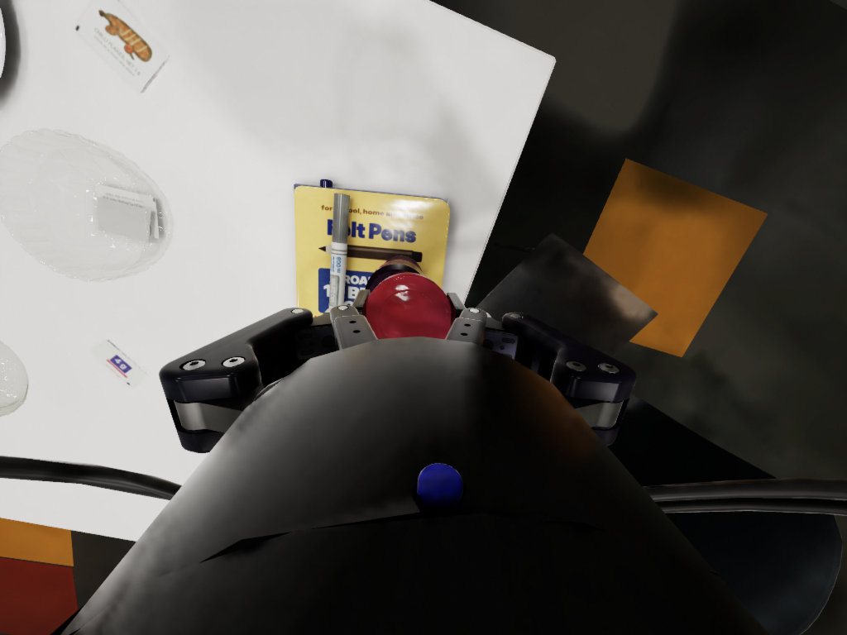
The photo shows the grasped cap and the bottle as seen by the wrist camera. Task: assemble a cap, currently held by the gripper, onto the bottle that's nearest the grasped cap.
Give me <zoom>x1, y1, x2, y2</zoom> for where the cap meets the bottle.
<zoom>330, 220, 470, 360</zoom>
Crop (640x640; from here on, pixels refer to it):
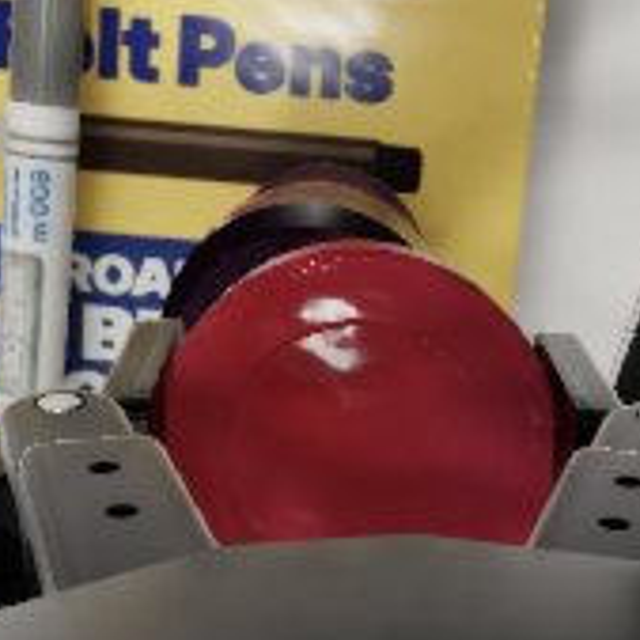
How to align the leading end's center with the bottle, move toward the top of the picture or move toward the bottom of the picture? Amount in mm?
up, 0.6 mm
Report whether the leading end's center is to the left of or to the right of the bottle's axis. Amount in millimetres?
right, 8.8 mm
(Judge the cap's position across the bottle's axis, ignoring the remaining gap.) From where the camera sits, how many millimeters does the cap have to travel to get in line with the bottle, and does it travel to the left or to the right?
8.8 mm, to the left
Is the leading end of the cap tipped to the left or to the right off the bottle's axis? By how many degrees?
left, 1°
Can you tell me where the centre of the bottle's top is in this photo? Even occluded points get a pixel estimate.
(303, 367)
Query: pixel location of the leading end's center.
(357, 425)
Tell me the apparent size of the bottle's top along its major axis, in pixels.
269 px
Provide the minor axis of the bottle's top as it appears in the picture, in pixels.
257 px
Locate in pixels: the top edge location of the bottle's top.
(300, 232)
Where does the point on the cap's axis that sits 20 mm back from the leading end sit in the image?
(358, 455)
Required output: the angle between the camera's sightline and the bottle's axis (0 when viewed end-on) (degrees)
13°
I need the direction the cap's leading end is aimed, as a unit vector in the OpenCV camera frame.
[-0.06, -0.20, 0.98]
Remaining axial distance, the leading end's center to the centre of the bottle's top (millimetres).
Hard to tell from nearly end-on: about 29 to 51 mm. A side view would help.
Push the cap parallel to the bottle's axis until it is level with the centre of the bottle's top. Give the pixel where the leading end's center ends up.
(359, 370)
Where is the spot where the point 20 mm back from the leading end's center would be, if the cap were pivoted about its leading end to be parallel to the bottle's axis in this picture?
(355, 469)
